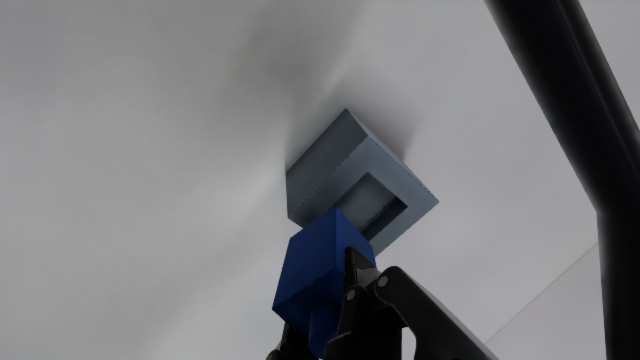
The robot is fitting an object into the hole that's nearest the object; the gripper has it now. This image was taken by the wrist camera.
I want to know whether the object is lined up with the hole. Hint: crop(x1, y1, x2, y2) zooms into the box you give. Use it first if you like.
crop(190, 40, 510, 360)
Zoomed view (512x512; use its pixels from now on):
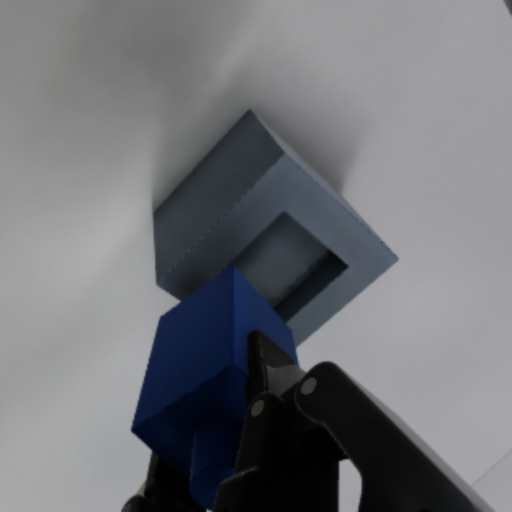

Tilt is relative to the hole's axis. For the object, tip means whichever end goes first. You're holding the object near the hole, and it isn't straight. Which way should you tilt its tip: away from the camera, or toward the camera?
toward

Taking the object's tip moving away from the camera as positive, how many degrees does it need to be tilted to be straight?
-9°

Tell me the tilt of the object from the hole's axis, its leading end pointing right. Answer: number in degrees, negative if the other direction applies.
7

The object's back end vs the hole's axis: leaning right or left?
left

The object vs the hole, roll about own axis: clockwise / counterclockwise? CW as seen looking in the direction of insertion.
clockwise

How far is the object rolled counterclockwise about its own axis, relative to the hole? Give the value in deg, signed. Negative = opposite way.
-8

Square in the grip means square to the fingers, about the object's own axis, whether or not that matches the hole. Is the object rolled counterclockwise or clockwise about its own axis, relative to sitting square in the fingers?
clockwise

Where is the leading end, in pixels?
(225, 324)

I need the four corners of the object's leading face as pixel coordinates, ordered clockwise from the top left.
(159, 317), (232, 263), (292, 330), (219, 378)

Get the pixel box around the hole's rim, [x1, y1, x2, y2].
[211, 210, 349, 329]

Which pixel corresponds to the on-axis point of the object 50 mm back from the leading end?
(224, 398)

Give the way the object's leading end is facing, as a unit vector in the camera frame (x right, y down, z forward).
[0.05, -0.36, 0.93]

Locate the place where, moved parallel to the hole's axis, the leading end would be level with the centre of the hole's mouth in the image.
(218, 294)
